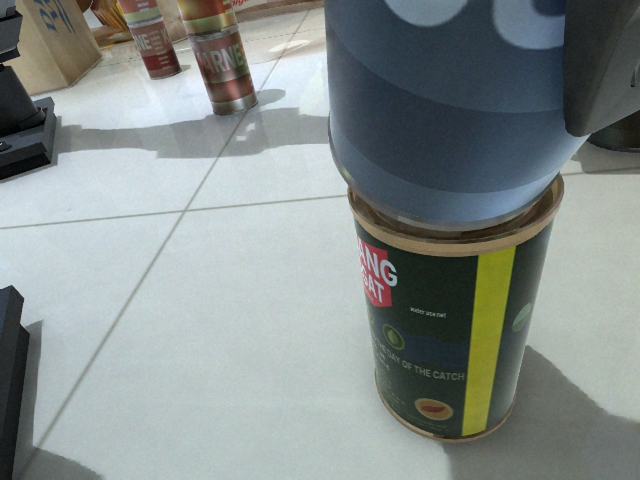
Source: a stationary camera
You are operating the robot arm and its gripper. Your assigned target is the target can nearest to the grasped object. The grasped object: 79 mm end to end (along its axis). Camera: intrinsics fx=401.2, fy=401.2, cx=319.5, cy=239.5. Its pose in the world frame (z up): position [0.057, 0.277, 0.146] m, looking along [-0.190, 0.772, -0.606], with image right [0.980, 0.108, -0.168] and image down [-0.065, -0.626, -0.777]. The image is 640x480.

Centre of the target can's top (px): (447, 178)
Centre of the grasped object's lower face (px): (441, 130)
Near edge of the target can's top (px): (447, 243)
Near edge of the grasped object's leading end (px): (425, 229)
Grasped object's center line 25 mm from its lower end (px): (471, 37)
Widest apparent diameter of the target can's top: 216 px
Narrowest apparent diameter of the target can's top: 109 px
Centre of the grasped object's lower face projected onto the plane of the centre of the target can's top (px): (440, 181)
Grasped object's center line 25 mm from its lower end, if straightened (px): (443, 11)
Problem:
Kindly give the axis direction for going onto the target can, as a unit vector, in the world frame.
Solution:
[0.00, 0.00, -1.00]
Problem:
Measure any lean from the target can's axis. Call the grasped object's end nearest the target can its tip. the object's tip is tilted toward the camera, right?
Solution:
no
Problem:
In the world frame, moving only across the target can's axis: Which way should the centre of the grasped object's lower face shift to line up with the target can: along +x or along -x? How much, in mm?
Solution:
+x, 2.0 mm
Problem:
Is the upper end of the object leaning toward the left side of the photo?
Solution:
No
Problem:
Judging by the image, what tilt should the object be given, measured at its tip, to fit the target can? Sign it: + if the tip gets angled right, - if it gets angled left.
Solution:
12°
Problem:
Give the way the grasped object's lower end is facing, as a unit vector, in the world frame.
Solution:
[-0.15, 0.45, -0.88]
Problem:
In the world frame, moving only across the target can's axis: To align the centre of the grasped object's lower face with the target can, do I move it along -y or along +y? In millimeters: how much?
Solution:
+y, 1.2 mm
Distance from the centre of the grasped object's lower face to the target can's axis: 2.4 mm
